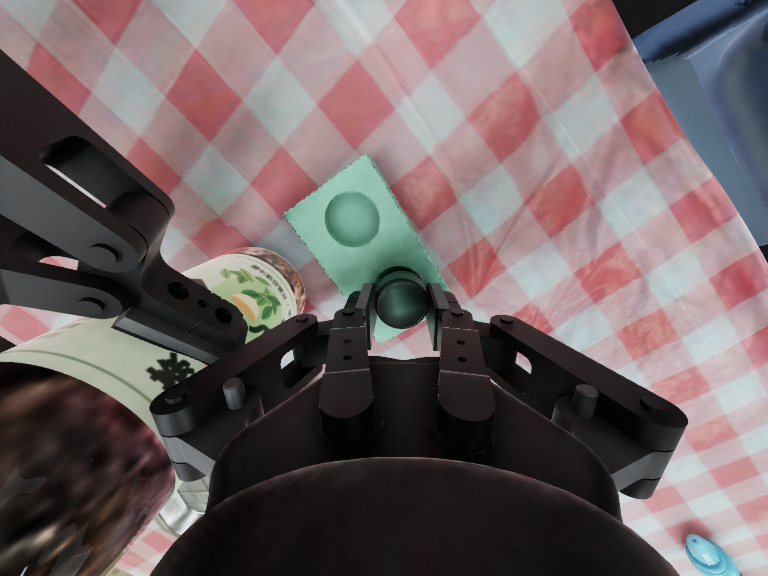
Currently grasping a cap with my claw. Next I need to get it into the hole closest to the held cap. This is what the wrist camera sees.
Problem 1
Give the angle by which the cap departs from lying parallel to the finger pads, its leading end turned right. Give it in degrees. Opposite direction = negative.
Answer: 0
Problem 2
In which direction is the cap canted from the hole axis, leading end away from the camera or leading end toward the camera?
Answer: Away
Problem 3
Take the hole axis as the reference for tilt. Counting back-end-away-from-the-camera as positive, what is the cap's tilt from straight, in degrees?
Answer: -5 degrees
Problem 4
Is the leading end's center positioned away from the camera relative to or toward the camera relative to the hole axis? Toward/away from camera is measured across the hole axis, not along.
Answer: Away
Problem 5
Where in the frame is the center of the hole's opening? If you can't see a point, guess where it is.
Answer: (398,290)
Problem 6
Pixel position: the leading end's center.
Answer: (401,295)
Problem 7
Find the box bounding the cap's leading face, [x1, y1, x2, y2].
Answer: [376, 271, 426, 317]
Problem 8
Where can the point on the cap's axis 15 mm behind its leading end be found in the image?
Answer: (401,303)
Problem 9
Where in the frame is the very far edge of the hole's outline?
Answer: (398,312)
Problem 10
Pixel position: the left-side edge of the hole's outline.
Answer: (373,290)
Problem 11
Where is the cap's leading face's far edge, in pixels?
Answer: (401,318)
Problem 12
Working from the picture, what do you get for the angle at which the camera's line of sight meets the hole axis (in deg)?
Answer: 23°
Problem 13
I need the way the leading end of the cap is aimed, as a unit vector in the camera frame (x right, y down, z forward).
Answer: [0.05, -0.30, 0.95]
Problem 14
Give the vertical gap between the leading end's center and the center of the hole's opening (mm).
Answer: 3.0 mm
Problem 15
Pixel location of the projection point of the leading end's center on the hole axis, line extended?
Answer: (398,292)
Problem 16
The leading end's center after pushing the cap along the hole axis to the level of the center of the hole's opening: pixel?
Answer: (401,293)
